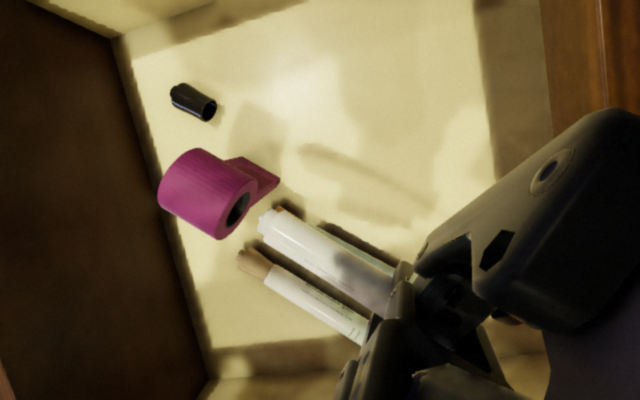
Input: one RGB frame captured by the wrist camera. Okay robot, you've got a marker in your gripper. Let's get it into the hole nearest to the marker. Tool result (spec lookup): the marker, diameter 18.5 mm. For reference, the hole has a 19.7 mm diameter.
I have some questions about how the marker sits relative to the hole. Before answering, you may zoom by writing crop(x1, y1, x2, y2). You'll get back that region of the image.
crop(170, 140, 350, 320)
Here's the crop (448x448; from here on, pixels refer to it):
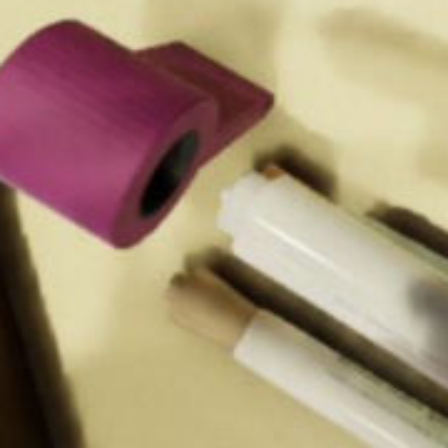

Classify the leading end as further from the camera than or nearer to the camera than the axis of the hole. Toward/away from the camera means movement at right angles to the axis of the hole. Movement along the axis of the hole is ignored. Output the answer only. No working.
Nearer

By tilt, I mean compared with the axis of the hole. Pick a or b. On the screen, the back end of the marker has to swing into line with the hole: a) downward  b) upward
b

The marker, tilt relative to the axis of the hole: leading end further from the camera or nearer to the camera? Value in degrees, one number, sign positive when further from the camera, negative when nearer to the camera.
9

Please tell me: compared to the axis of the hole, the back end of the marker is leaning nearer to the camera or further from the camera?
Nearer
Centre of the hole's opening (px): (170, 174)
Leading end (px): (222, 190)
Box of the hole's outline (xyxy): [140, 133, 197, 214]
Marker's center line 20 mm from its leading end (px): (304, 242)
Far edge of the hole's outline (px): (181, 180)
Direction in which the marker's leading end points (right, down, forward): [-0.85, -0.49, 0.22]
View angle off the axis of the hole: 73°
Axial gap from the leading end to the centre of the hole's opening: 12.8 mm
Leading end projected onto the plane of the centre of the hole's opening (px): (168, 159)
